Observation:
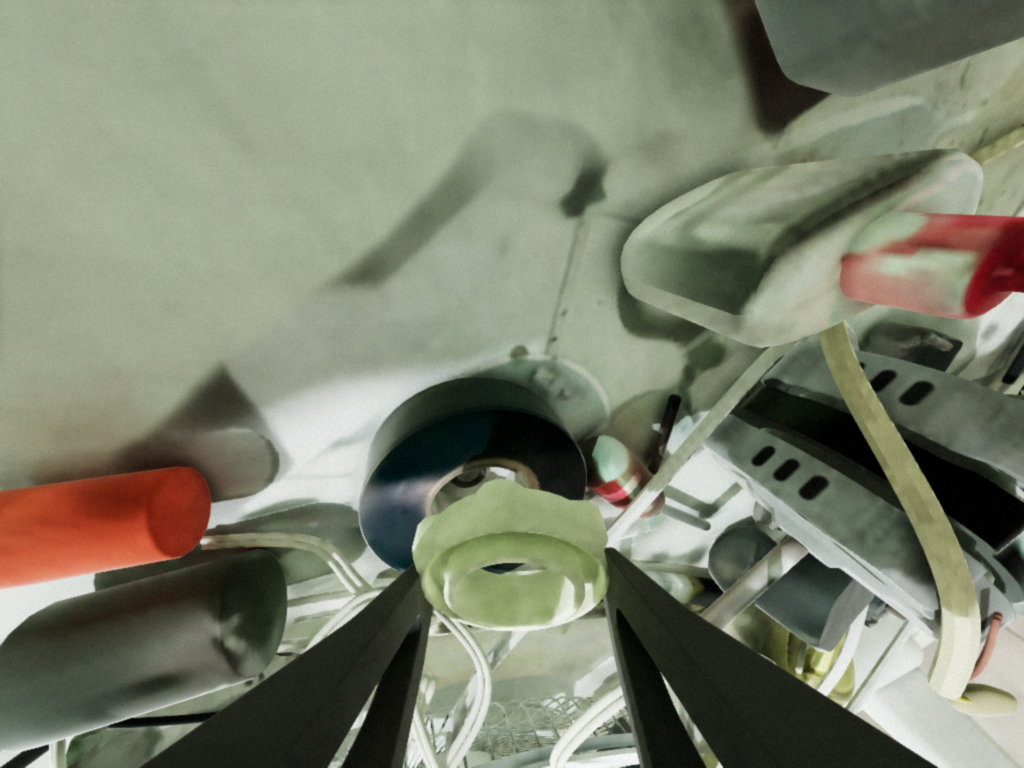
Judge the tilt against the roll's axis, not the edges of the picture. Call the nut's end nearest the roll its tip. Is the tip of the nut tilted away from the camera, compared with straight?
No

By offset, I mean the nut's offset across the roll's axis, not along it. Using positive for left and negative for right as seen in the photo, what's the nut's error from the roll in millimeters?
-6.6 mm

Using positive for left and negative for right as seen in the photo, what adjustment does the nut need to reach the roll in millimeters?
+6.6 mm

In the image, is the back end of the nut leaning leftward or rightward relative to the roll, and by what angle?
Leftward, 15°

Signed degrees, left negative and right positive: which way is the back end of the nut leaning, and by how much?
-15°

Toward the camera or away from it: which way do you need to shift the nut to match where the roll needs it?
Away
